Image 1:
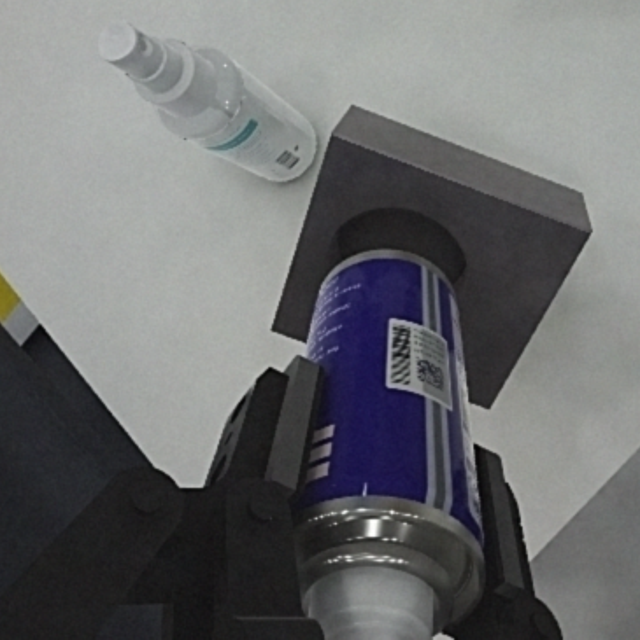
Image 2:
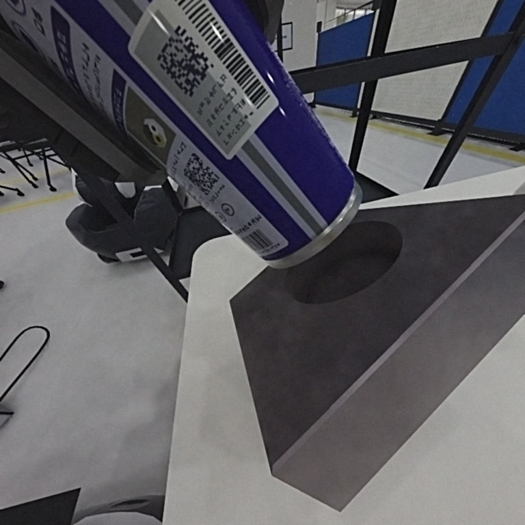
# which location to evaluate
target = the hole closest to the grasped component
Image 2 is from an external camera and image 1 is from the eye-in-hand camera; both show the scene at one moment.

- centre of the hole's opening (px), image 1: x=395, y=272
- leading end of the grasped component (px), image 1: x=387, y=307
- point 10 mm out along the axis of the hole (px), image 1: x=390, y=287
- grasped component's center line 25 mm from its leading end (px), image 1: x=384, y=360
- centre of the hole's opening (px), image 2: x=332, y=257
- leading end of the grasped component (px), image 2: x=306, y=226
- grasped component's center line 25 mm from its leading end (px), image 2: x=264, y=177
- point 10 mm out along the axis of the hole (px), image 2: x=320, y=240
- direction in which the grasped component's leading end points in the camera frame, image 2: [0.69, 0.62, 0.36]
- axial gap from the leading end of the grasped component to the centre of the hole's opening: 18 mm
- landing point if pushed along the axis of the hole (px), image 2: x=328, y=258
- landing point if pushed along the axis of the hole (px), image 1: x=395, y=277
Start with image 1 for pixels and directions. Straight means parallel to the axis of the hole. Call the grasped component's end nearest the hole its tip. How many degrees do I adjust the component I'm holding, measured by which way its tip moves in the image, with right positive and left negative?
8°
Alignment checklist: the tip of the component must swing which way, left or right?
right
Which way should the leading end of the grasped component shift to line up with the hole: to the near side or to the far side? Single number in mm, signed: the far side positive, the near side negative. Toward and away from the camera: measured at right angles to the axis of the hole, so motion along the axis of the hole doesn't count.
-2
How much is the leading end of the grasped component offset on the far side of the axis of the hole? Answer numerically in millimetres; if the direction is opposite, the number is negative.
2
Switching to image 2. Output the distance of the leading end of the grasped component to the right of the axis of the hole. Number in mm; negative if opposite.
-2
